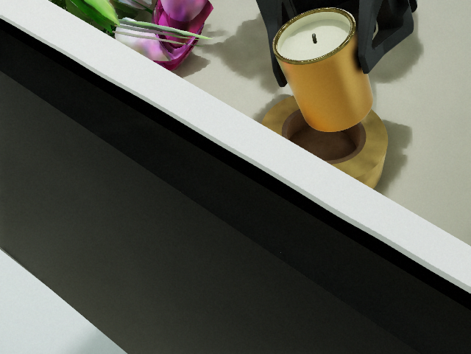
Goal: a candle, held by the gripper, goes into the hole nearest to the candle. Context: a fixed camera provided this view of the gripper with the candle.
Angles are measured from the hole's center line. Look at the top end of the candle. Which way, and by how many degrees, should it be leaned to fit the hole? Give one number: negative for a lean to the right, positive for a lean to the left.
-20°
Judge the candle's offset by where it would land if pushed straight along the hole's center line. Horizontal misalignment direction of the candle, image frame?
right
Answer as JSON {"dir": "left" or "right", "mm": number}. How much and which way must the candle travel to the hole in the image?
{"dir": "left", "mm": 7.9}
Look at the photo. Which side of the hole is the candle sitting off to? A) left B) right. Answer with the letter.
B
